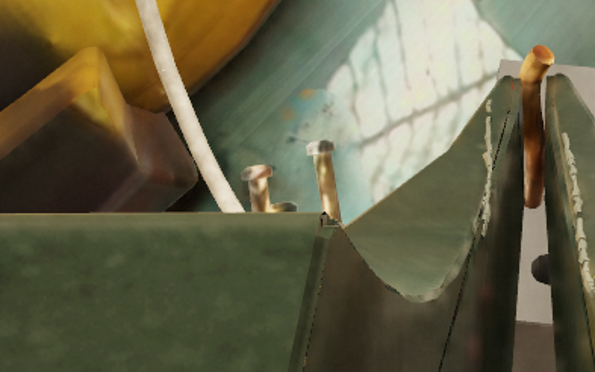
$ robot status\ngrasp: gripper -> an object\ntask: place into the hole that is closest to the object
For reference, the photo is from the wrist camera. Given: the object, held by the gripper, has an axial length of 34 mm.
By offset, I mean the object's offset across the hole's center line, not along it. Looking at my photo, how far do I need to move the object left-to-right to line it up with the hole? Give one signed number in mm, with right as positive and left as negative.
+3.9 mm
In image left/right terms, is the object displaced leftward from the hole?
Yes
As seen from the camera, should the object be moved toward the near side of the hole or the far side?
far
